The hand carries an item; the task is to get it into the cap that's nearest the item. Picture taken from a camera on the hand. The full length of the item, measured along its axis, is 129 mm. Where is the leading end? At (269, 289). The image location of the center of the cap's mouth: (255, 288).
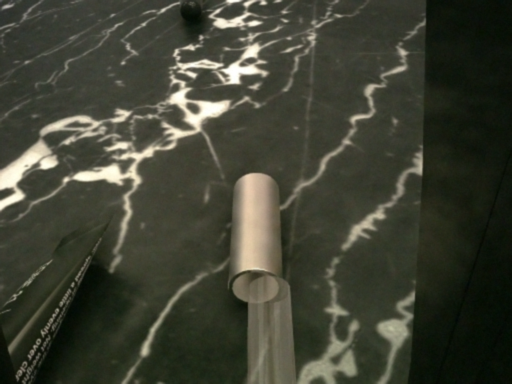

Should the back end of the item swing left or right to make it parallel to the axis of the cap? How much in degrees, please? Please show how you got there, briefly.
Leading end at (269, 289)
20 mm back along its center line: (271, 359)
If it were straight, that would be at (270, 358)
The difference has a component of 0.8 px right
At about 4.49 px/mm, that's 0.8 / 4.49 = 0.2 mm
Its back end leans asin(0.2 / 20) = 1° that way, so its leading end points left
Final answer: Left, 1°
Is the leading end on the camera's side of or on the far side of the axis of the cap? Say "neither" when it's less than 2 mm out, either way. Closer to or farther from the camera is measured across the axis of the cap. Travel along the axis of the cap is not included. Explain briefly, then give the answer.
Leading end at (269, 289), cap at (255, 288)
Gap along the axis ≈ 2.7 mm
Pushed straight in, it lands at (269, 281)
Its miss has a component of 6.6 px towards the camera
Scale that way ≈ 2.63 px/mm
Offset = 6.6 / 2.63 = 2.5 mm
Final answer: Camera's side
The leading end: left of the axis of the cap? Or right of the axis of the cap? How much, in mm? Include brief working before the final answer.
Leading end at (269, 289), cap at (255, 288)
Gap along the axis ≈ 2.7 mm
Pushed straight in, it lands at (269, 281)
Its miss has a component of 13.5 px right
Scale that way ≈ 3.94 px/mm
Offset = 13.5 / 3.94 = 3.4 mm
Final answer: Right, 3.4 mm
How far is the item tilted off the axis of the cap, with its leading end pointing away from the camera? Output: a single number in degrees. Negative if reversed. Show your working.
If it were straight, the item would be seen about 49° from end-on
It's seen about 50° from end-on
Its back end leans 50 - 49 = 1° away from the camera, so its leading end points towards the camera
Final answer: -1
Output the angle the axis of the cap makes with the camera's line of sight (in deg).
49°
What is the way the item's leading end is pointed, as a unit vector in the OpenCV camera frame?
[0.00, -0.66, 0.76]
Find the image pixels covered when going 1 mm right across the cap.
3.9
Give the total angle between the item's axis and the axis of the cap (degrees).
1°
